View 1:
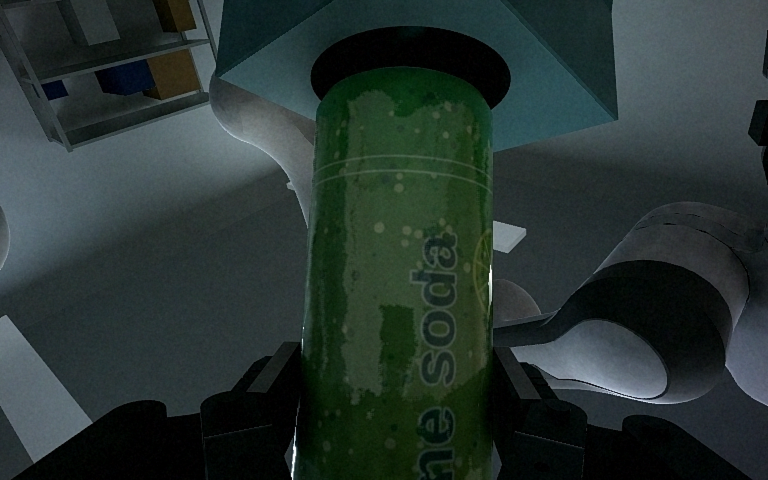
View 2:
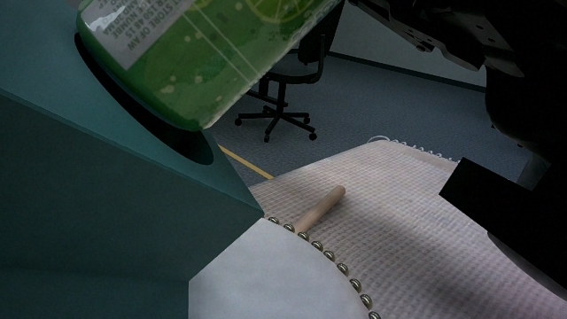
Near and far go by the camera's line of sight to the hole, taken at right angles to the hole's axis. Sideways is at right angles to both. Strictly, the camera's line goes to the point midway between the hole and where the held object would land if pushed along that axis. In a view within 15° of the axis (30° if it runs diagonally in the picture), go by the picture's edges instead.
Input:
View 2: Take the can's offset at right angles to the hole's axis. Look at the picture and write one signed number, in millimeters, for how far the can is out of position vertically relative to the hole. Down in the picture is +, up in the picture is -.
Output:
-7.5 mm
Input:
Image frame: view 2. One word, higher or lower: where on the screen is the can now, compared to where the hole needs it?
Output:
higher
